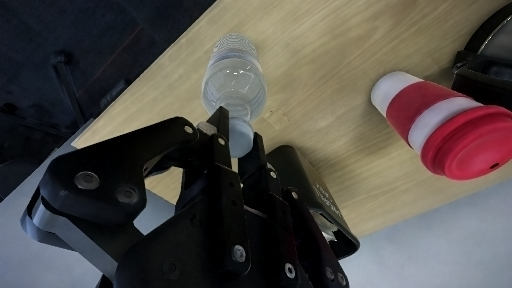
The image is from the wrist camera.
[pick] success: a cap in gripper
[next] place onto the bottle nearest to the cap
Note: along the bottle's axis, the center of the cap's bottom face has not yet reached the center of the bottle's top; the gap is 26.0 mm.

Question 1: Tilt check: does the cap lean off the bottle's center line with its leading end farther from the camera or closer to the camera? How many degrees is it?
4° closer
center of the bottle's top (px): x=234, y=115
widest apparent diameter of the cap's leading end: 41 px
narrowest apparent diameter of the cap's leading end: 32 px
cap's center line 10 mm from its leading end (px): x=233, y=142
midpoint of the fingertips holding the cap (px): x=234, y=129
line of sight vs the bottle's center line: 29°
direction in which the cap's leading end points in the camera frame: [-0.03, -0.65, 0.76]
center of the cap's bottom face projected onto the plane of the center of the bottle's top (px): x=234, y=115
